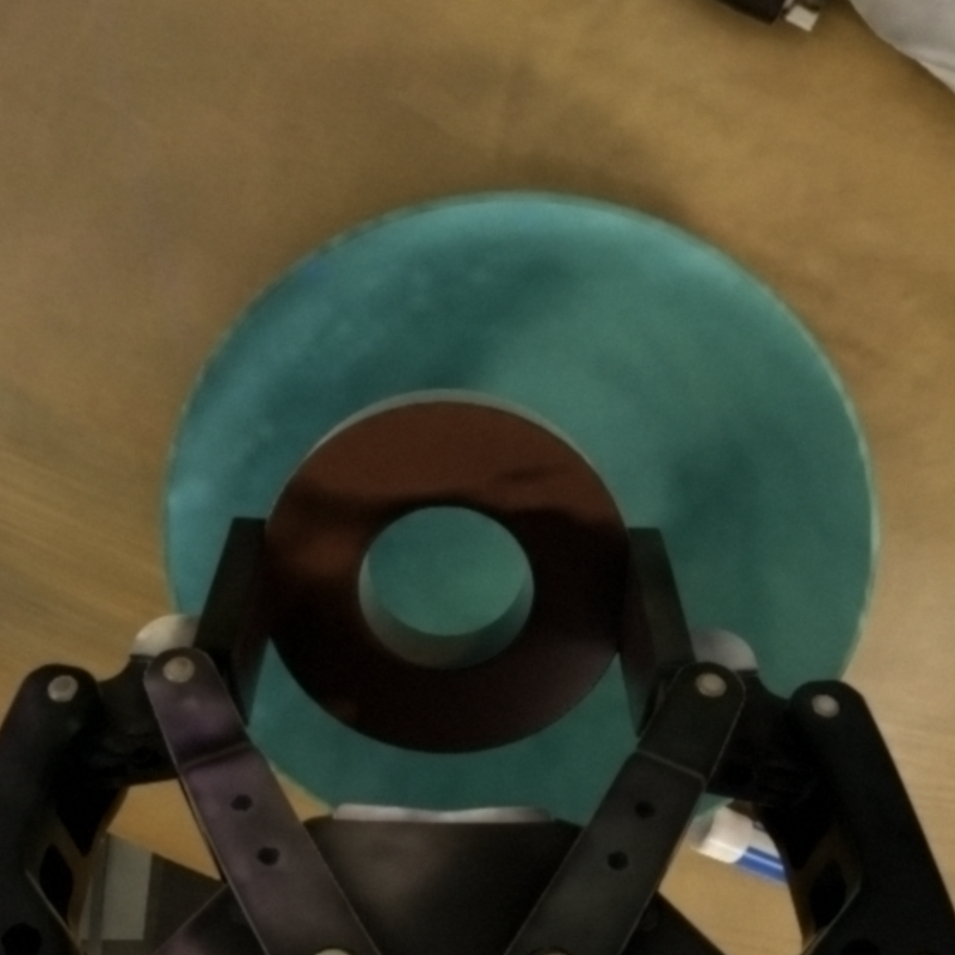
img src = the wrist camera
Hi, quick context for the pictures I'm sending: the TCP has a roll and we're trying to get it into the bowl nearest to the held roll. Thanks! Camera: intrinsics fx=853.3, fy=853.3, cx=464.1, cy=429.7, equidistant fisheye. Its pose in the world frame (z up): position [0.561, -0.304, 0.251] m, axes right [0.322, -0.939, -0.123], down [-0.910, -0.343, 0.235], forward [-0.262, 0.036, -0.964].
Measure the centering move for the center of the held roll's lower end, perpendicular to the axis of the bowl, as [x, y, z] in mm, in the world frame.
[-2.8, -14.8, 0.0]
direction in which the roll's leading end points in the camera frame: [-0.01, -0.18, 0.98]
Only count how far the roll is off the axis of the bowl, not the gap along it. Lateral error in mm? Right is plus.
-14.4 mm
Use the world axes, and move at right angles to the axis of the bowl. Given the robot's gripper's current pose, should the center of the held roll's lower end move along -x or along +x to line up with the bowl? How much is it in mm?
-x, 2.8 mm
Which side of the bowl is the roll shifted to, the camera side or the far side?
The camera side, 4.1 mm.
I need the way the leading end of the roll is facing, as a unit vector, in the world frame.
[-0.10, 0.10, -0.99]
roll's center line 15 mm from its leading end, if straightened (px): (436, 589)
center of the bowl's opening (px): (509, 580)
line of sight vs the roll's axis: 19°
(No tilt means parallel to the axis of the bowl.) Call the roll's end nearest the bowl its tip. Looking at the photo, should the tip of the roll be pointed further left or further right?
It should be pointed further right.
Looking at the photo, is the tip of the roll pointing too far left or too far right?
It's pointing too far left.
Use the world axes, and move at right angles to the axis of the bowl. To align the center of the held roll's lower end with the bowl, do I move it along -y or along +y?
-y
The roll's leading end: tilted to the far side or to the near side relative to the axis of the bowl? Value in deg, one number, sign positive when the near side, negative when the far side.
-5
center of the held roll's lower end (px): (447, 561)
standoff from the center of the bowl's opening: 8.1 mm
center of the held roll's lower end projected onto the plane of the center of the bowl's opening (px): (452, 547)
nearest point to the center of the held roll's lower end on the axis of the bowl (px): (507, 595)
